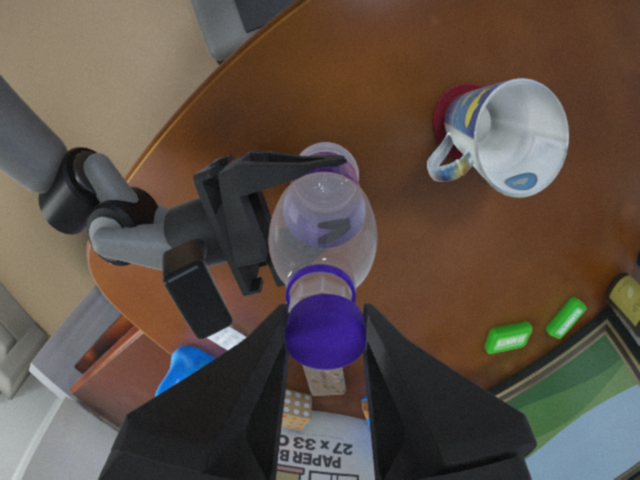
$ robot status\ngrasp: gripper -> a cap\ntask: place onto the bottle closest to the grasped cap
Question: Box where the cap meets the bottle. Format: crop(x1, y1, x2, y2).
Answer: crop(270, 220, 420, 370)
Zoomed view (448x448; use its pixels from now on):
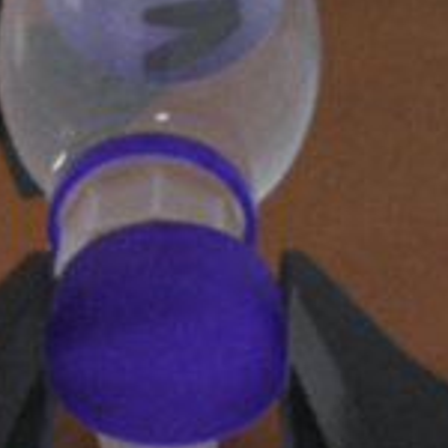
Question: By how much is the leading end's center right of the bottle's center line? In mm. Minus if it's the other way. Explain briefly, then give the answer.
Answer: Leading end at (166, 311), bottle at (149, 282)
Gap along the axis ≈ 2.6 mm
Pushed straight on, it lands at (166, 298)
Its miss has a component of 17.5 px right
Scale that way ≈ 7.72 px/mm
Offset = 17.5 / 7.72 = 2.3 mm
Final answer: 2.3
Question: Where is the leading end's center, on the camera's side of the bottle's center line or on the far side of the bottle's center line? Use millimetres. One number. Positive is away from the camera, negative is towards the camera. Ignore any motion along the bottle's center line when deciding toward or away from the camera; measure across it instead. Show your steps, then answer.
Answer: Leading end at (166, 311), bottle at (149, 282)
Gap along the axis ≈ 2.6 mm
Pushed straight on, it lands at (166, 298)
Its miss has a component of 15.0 px away from the camera
Scale that way ≈ 5.63 px/mm
Offset = 15.0 / 5.63 = 2.7 mm
Final answer: 2.7
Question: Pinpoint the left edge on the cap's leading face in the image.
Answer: (51, 308)
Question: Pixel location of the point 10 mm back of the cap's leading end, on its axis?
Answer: (166, 366)
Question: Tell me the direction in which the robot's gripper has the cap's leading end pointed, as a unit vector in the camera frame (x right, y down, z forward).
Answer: [0.01, -0.43, 0.90]
